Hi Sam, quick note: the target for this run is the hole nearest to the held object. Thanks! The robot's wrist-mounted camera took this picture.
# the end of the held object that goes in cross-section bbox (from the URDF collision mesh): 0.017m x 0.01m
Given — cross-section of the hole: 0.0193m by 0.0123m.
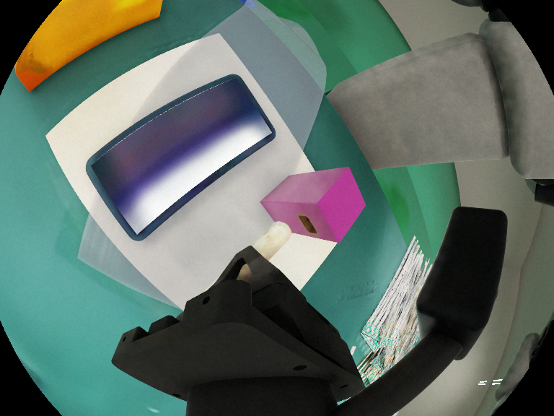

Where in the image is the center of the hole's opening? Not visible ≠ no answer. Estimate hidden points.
(307, 224)

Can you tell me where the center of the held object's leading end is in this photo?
(286, 225)

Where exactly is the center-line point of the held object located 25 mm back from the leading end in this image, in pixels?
(264, 248)

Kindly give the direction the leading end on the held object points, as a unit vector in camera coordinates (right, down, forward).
[0.68, -0.65, 0.32]

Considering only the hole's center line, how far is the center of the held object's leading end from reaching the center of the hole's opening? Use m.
0.013 m

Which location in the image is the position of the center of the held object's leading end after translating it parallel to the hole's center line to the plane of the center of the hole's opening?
(297, 214)

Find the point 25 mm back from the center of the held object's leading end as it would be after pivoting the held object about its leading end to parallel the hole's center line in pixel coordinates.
(265, 248)

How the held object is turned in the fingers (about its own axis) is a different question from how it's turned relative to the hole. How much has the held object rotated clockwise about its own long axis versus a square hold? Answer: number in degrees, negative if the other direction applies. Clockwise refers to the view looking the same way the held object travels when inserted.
+7

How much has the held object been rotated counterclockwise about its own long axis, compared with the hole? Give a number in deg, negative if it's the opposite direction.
-7

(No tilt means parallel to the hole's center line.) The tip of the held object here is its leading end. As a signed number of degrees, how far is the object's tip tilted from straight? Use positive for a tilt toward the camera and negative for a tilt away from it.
+4°

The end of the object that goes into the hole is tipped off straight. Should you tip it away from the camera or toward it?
away

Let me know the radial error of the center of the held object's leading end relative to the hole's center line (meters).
0.012
